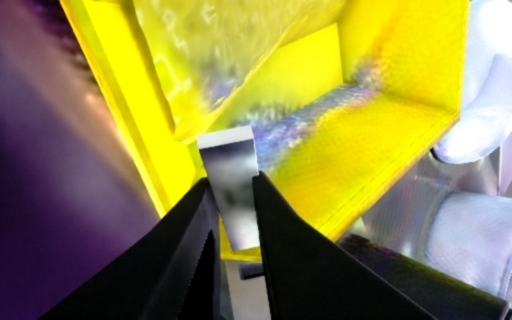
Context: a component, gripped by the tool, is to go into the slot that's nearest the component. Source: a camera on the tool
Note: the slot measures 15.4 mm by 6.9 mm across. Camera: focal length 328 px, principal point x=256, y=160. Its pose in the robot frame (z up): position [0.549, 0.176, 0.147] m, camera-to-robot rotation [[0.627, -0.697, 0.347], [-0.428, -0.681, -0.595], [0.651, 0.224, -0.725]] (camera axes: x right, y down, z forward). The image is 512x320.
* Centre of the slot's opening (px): x=256, y=268
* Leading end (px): x=248, y=242
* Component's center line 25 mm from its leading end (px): x=240, y=205
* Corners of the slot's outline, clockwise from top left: x=237, y=264, x=272, y=257, x=275, y=273, x=240, y=280
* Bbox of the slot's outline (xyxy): [237, 257, 275, 280]
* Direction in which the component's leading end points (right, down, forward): [0.08, 0.64, 0.77]
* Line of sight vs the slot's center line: 10°
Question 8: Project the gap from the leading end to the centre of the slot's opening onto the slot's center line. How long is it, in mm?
Hard to tell when looking along the axis: probably 27 to 43 mm. A look from the side would settle it.
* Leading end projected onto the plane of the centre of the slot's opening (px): x=252, y=259
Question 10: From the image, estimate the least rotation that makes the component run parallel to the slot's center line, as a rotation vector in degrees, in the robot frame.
[9, -4, 6]
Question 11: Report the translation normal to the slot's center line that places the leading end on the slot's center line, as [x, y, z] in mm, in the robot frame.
[-1.9, -1.9, 3.2]
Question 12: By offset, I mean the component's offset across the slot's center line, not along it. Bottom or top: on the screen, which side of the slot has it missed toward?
top
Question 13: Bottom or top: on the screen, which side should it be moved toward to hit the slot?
bottom
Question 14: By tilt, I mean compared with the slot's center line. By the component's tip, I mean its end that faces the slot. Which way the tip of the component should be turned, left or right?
It should be turned to the left.
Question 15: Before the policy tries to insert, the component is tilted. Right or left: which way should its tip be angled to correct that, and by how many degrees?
Left, 2 degrees
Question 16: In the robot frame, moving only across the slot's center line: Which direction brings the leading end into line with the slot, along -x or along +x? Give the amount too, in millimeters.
1.9 mm -x
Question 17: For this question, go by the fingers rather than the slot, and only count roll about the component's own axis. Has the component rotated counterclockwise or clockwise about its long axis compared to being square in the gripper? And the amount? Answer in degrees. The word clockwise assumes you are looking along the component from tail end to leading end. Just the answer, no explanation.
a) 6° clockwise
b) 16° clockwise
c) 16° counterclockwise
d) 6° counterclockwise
d
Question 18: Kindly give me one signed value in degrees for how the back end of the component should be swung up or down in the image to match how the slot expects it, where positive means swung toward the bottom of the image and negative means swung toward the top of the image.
+11°
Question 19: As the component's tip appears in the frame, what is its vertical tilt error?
Tip tilted down
